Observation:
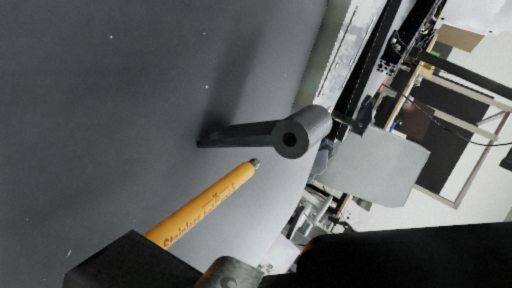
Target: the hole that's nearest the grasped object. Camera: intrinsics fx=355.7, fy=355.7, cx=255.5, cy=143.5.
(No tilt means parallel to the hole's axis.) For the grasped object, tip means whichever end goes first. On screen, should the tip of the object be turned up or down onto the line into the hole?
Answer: up

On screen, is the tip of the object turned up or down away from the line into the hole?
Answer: down

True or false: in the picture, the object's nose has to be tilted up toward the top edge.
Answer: True

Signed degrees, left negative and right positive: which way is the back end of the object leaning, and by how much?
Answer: +6°

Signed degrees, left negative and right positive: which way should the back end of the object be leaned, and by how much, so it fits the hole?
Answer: -6°

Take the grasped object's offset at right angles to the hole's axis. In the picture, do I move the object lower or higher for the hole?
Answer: Move it higher in the picture.

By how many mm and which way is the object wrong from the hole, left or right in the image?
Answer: 6.7 mm left

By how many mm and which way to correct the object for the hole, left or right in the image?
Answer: 6.7 mm right

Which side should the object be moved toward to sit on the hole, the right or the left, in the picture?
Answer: right
